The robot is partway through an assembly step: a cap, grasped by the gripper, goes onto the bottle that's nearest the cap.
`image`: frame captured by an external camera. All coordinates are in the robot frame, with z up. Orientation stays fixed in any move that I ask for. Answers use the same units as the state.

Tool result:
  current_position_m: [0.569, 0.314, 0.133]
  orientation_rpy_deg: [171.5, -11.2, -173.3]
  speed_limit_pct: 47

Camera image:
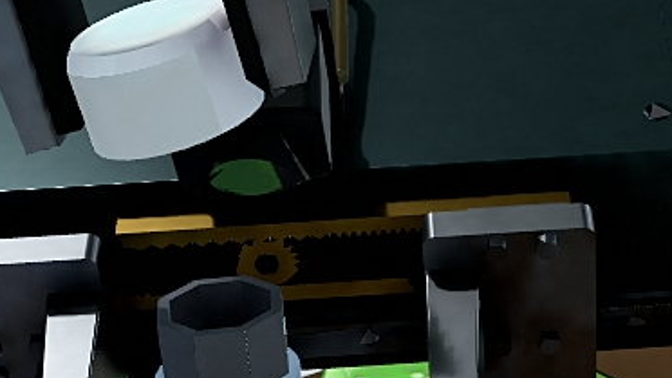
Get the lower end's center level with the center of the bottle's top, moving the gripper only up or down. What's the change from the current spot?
[0.000, 0.000, -0.027]
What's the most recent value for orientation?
[171.5, -11.2, -173.3]
